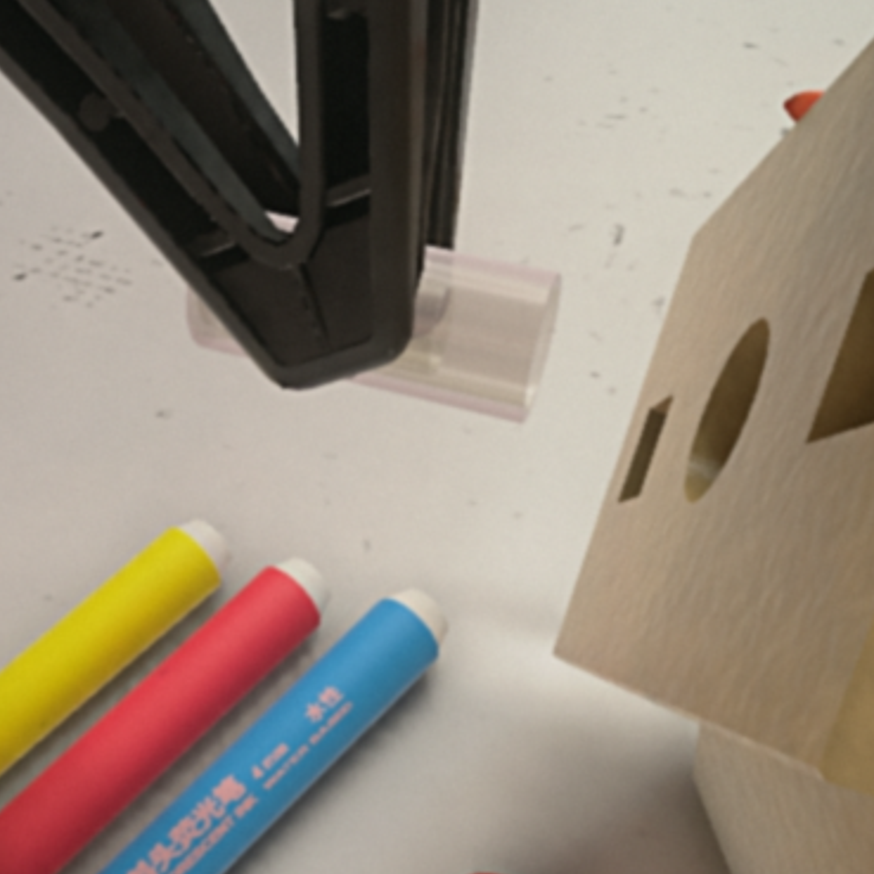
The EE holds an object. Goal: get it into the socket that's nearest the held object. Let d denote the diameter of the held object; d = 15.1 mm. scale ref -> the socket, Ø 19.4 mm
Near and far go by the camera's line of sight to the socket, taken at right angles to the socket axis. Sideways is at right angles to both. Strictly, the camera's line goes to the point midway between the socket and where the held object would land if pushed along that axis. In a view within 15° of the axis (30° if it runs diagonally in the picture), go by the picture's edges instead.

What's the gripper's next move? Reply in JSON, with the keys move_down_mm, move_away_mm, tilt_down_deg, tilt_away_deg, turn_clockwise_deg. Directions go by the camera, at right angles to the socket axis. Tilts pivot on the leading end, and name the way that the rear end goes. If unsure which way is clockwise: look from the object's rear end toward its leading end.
{"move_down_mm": 0.4, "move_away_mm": 1.6, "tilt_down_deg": -5, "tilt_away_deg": -10, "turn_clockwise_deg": 0}
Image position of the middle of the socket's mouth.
(724, 412)
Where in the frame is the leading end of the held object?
(542, 350)
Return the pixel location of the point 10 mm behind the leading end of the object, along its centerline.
(448, 329)
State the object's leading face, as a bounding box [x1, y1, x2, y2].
[521, 272, 562, 424]
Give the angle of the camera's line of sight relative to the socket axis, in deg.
77°
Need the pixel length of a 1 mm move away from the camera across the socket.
2.2
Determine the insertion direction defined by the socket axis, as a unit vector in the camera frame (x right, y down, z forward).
[0.95, 0.30, 0.02]
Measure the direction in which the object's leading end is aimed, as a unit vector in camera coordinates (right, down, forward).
[0.95, 0.27, -0.18]
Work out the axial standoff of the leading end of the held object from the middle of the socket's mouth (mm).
20 mm
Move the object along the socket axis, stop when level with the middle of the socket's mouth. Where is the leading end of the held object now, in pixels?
(729, 410)
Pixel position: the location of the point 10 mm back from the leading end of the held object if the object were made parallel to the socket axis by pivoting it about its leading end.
(449, 320)
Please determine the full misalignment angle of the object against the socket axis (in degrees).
11°
